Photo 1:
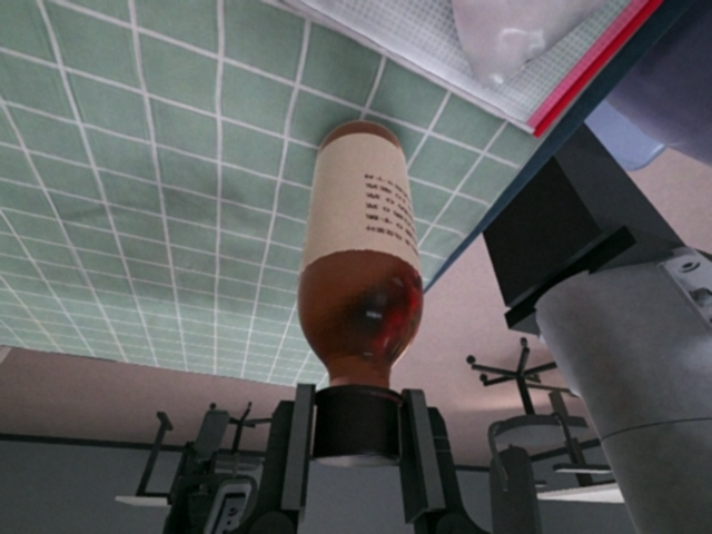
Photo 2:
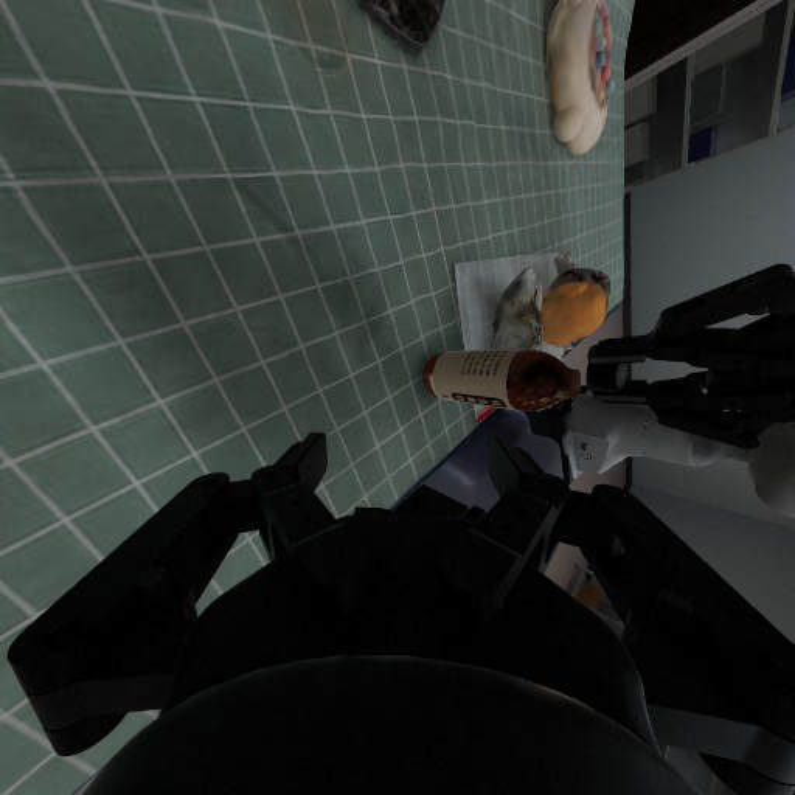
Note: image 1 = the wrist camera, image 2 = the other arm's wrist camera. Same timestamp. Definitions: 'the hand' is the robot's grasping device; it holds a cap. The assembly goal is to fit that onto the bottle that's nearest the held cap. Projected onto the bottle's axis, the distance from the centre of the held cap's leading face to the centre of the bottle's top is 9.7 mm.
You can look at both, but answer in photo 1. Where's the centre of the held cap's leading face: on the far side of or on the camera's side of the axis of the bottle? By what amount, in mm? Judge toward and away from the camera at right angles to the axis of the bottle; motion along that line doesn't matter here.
15 mm to the camera's side
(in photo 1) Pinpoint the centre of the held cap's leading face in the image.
(357, 398)
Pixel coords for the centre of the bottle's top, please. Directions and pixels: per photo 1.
(359, 386)
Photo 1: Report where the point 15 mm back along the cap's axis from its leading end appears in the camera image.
(357, 442)
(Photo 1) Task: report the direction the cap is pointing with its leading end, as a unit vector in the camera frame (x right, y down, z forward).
[0.02, -0.80, 0.60]
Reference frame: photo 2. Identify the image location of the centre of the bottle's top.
(575, 383)
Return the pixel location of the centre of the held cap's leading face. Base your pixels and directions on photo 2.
(593, 372)
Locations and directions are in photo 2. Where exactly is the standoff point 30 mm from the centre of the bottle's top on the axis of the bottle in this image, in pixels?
(616, 386)
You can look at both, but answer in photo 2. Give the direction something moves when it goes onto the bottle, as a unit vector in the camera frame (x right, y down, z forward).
[-0.63, -0.11, 0.77]
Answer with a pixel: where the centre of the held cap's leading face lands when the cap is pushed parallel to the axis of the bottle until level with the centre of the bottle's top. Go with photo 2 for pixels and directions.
(581, 372)
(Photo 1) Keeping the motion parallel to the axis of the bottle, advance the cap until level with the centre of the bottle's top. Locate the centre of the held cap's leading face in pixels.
(358, 373)
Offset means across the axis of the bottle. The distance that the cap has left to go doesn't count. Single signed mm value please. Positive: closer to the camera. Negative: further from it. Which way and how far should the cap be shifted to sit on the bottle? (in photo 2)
10
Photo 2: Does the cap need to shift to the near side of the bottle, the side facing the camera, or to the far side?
near
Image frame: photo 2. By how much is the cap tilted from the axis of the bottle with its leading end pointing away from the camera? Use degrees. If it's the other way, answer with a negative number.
2
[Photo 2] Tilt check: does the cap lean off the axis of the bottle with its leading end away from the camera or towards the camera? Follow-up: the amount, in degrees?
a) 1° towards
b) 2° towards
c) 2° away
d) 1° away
c
